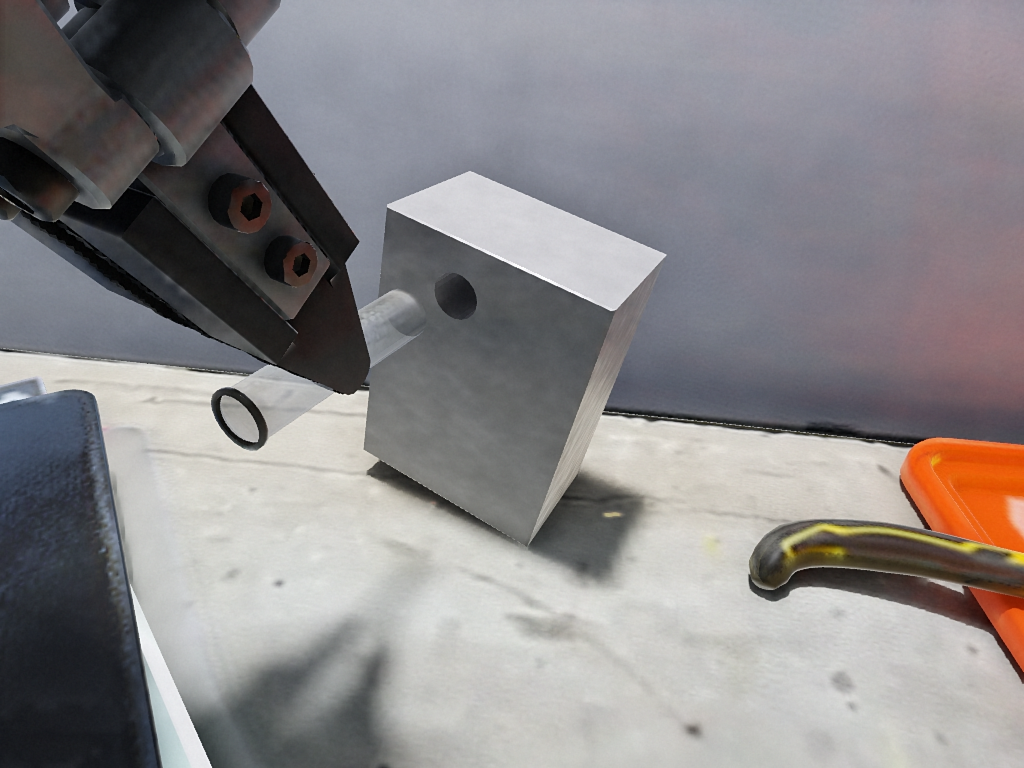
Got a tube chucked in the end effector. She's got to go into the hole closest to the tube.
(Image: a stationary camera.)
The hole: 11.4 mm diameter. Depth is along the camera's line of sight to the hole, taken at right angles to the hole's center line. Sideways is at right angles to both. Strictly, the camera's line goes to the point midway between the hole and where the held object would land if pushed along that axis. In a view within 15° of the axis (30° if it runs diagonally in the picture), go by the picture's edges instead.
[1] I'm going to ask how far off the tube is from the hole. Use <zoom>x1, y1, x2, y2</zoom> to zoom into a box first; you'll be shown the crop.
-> <zoom>260, 210, 560, 510</zoom>
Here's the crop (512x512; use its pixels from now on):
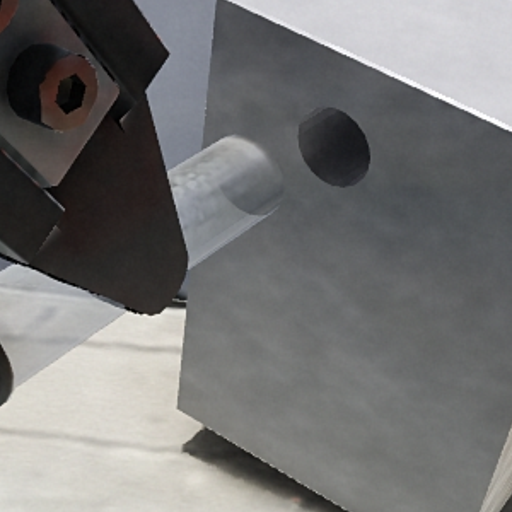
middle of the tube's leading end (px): x=247, y=175
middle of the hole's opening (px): x=333, y=147
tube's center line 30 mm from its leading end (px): x=71, y=288
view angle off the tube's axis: 45°
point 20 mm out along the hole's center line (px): x=243, y=207
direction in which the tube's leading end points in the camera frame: [0.47, -0.47, 0.75]
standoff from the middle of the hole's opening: 16 mm
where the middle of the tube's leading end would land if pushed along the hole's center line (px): x=318, y=130
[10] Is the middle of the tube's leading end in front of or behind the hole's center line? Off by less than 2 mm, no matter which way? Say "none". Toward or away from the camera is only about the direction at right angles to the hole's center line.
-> none
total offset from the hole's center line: 3 mm
